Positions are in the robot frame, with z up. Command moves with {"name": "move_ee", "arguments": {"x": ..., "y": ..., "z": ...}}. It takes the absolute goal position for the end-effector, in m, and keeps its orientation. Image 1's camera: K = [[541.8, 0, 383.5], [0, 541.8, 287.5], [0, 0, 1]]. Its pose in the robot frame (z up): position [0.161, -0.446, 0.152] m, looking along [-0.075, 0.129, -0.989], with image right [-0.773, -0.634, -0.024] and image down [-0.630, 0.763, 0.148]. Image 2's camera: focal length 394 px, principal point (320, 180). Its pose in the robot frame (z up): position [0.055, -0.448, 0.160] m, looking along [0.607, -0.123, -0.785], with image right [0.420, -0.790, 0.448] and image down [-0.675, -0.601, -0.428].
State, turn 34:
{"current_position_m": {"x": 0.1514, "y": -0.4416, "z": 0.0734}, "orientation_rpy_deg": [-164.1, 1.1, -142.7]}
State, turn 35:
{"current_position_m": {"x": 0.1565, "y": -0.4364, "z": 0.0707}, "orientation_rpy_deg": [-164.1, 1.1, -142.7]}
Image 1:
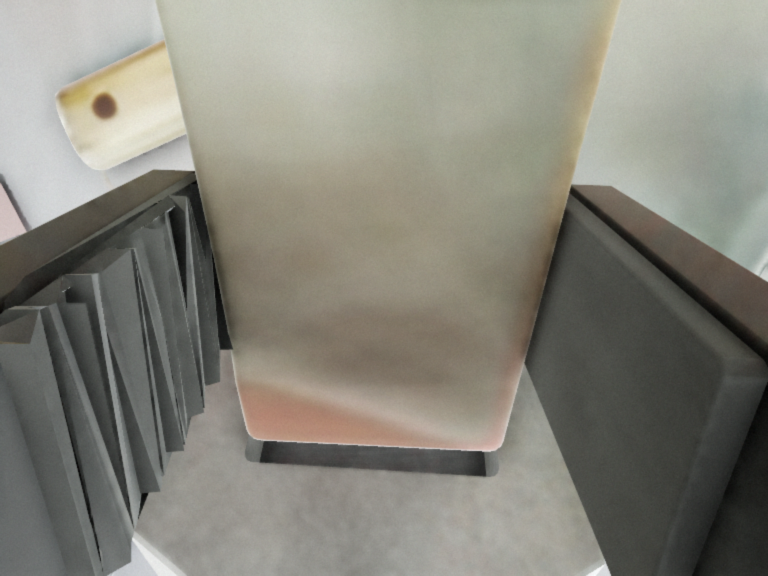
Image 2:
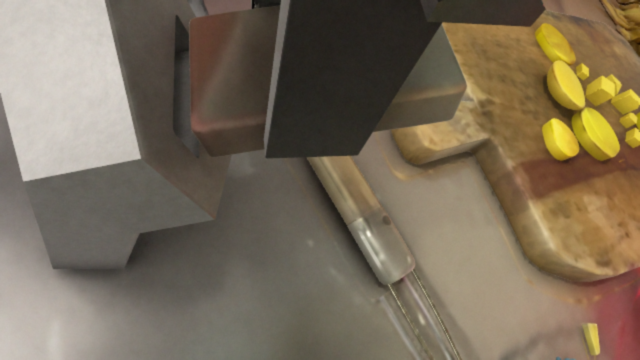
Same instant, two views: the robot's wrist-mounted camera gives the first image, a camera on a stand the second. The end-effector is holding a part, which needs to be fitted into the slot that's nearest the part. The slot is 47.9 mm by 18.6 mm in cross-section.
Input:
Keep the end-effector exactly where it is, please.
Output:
{"name": "move_ee", "arguments": {"x": 0.1565, "y": -0.4364, "z": 0.0707}}

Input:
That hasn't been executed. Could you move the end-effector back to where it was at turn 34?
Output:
{"name": "move_ee", "arguments": {"x": 0.1514, "y": -0.4416, "z": 0.0734}}

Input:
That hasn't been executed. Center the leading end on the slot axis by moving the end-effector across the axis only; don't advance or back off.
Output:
{"name": "move_ee", "arguments": {"x": 0.1561, "y": -0.4355, "z": 0.0720}}
